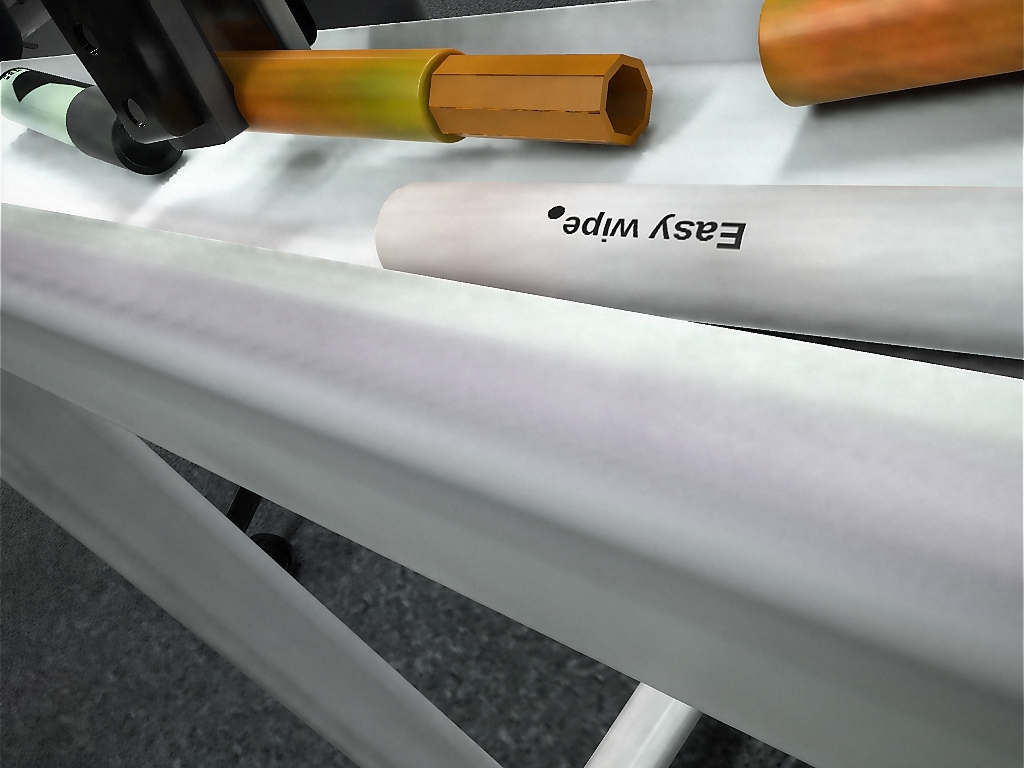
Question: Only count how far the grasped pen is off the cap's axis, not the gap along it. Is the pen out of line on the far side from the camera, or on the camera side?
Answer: On the camera side, 1.9 mm.

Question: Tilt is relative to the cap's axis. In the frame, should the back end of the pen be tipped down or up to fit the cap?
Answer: down

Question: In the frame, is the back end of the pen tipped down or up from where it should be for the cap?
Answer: up

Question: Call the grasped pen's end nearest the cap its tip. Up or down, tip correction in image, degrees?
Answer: Up 8.8°

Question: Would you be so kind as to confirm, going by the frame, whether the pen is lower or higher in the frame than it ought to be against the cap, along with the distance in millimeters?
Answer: Lower, 3.4 mm

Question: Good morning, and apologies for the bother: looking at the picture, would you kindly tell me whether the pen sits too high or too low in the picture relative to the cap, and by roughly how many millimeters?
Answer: Too low, by 3.4 mm
